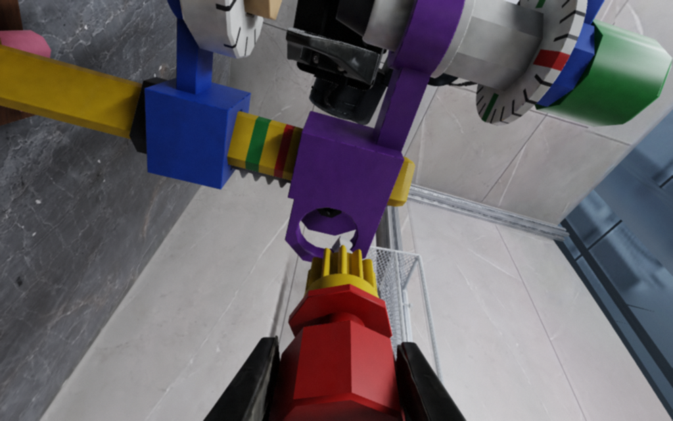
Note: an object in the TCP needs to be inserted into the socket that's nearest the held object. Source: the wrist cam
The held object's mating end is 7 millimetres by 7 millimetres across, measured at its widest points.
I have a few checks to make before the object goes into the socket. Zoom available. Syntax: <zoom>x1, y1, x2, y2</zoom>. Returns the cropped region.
<zoom>270, 180, 410, 320</zoom>
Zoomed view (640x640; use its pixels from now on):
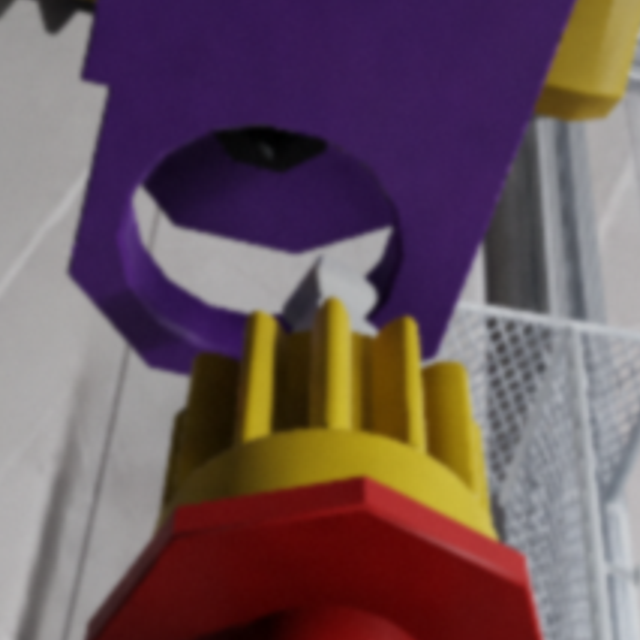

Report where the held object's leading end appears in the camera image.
(329, 277)

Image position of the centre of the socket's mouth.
(272, 115)

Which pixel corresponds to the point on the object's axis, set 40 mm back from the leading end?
(324, 567)

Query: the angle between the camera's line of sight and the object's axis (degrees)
34°

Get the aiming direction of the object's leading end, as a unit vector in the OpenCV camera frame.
[0.03, -0.48, 0.87]

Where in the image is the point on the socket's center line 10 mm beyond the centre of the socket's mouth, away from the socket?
(268, 158)

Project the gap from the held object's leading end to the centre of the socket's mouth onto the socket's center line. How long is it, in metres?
0.033 m

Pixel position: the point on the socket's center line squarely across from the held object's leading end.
(258, 273)

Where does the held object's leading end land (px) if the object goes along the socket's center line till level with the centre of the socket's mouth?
(332, 119)

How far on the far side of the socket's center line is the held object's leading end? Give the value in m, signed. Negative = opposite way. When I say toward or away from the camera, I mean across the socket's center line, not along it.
0.000

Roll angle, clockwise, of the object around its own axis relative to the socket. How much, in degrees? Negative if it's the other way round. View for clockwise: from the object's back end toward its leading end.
-15

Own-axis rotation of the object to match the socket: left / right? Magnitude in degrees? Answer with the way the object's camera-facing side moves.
right, 15°

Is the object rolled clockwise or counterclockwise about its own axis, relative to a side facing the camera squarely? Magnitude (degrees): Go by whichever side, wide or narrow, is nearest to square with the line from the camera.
clockwise, 31°
